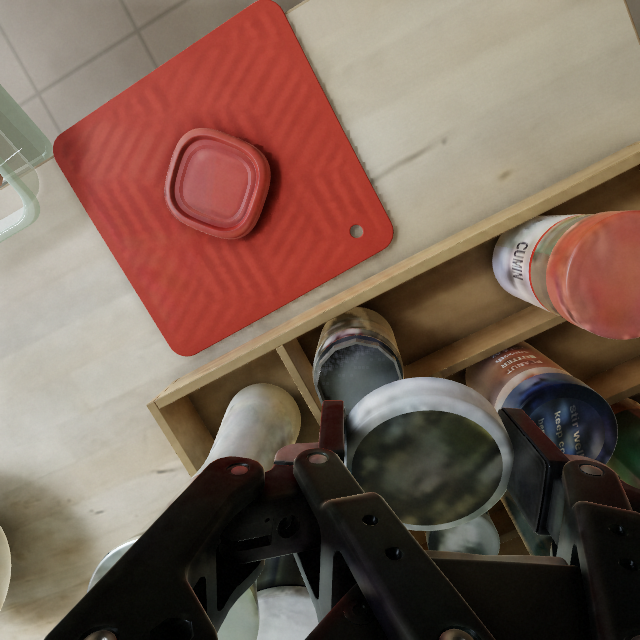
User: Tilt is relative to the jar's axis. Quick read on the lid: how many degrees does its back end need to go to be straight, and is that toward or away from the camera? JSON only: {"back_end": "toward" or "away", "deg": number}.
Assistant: {"back_end": "toward", "deg": 14}
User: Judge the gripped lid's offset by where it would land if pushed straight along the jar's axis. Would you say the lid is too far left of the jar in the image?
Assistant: No
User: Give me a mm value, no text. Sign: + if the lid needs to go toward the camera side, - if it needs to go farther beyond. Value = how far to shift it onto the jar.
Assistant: -12
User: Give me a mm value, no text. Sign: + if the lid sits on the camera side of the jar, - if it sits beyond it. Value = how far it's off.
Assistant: 12
